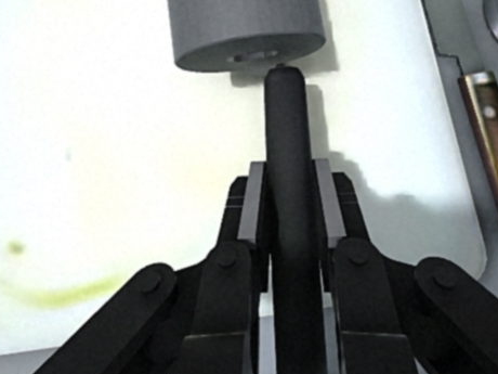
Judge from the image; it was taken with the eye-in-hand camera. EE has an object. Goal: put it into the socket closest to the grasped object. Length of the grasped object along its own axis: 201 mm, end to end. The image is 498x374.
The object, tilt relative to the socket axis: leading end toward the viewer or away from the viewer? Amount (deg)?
Away, 15 degrees

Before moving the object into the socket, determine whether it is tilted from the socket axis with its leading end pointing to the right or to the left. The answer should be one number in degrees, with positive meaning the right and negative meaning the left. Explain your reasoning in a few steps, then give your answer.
Leading end at (283, 69)
50 mm back along its center line: (291, 196)
If it were straight, that would be at (304, 191)
The difference has a component of 14.6 px to the left
At about 2.64 px/mm, that's 14.6 / 2.64 = 5.5 mm
Its rear end leans asin(5.5 / 50) = 6° that way, so its leading end points to the right
Answer: 6

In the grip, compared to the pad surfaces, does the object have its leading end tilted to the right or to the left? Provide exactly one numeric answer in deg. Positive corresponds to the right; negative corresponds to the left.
0

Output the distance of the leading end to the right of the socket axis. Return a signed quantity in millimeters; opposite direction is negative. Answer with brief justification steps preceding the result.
Leading end at (283, 69), socket at (251, 56)
Gap along the axis ≈ 6.3 mm
Pushed straight in, it lands at (281, 54)
Its miss has a component of 29.1 px to the right
Scale that way ≈ 2.4 px/mm
Offset = 29.1 / 2.4 = 12.1 mm
Answer: 12.1

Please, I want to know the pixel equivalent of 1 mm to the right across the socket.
2.5
